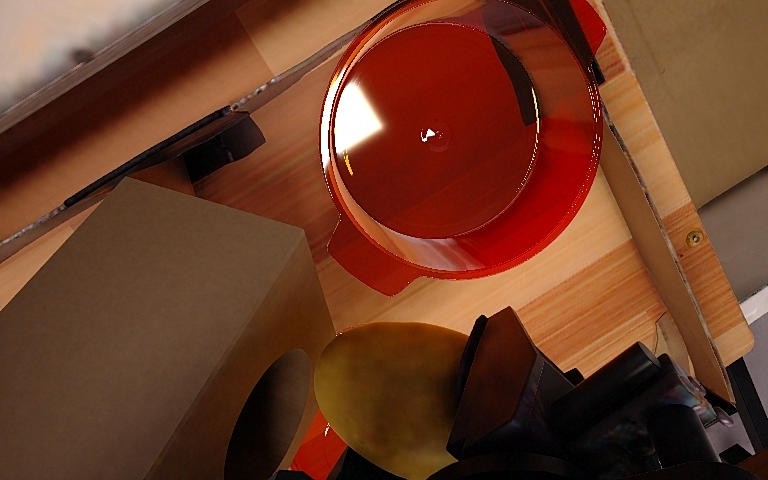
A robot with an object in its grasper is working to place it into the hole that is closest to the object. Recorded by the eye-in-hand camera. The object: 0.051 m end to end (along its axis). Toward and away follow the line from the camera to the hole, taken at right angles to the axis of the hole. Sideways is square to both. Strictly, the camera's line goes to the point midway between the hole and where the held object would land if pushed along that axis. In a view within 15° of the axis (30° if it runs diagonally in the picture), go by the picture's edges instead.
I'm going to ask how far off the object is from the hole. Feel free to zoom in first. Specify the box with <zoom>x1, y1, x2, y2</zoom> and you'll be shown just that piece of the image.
<zoom>140, 120, 500, 480</zoom>
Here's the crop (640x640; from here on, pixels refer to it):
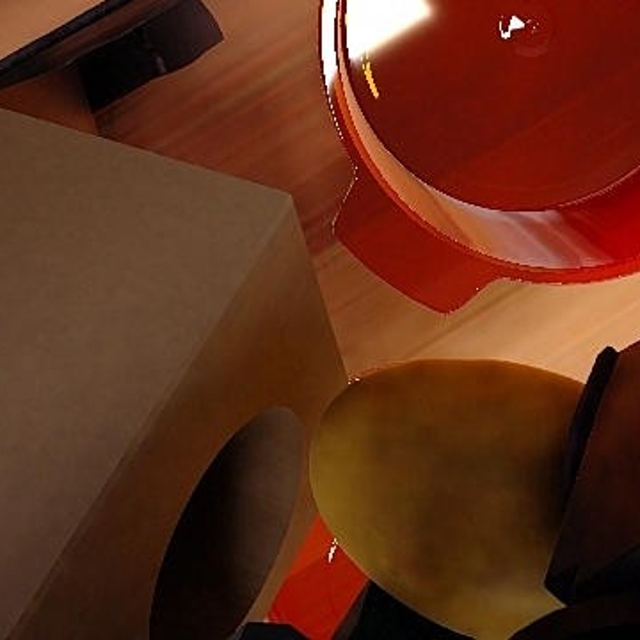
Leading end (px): (318, 431)
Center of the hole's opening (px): (234, 539)
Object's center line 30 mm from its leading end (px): (541, 510)
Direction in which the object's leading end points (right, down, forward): [-0.94, -0.27, 0.22]
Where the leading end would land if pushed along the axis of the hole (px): (281, 418)

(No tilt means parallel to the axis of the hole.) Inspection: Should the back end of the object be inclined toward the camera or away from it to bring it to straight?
The back end should be inclined 5° toward the camera.

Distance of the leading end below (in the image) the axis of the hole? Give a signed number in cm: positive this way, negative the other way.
-1.60

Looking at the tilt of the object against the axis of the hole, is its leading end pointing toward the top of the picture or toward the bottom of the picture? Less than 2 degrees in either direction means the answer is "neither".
neither
